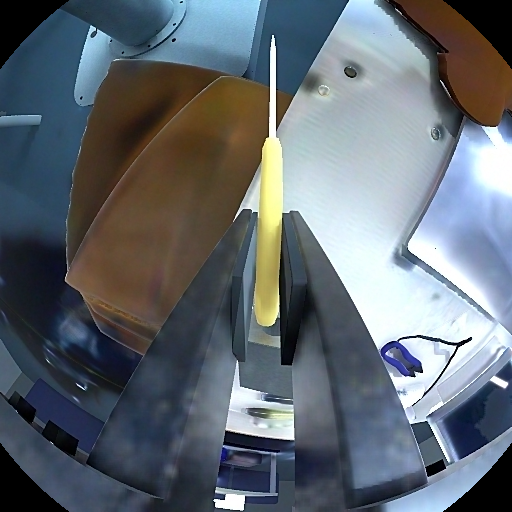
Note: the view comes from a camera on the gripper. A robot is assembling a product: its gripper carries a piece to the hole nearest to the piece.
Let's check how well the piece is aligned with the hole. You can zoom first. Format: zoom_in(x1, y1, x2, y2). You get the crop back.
zoom_in(200, 240, 310, 350)
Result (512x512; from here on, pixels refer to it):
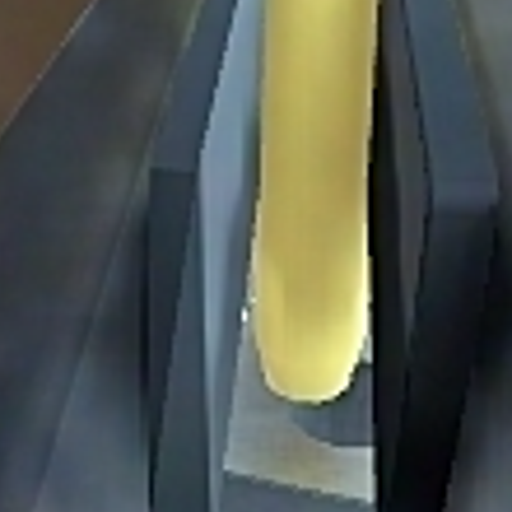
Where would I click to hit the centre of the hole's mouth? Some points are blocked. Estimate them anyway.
(351, 401)
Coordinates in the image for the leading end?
(307, 388)
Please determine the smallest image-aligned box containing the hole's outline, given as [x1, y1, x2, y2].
[285, 359, 417, 447]
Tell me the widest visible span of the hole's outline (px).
131
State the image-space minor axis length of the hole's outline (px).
88
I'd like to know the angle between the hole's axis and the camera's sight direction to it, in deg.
47
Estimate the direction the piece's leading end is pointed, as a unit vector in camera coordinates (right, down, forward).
[-0.01, 0.92, 0.40]
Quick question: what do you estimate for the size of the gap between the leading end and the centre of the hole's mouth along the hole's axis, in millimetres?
3
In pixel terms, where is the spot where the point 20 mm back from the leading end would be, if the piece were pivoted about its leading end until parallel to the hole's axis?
(316, 236)
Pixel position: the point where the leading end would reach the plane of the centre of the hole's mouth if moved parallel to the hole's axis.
(305, 409)
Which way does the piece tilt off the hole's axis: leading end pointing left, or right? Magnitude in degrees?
1° right
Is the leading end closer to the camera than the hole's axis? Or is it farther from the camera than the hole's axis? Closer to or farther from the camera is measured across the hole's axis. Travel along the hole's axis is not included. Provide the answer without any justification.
Closer
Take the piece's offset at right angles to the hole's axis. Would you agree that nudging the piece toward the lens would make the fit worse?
Yes
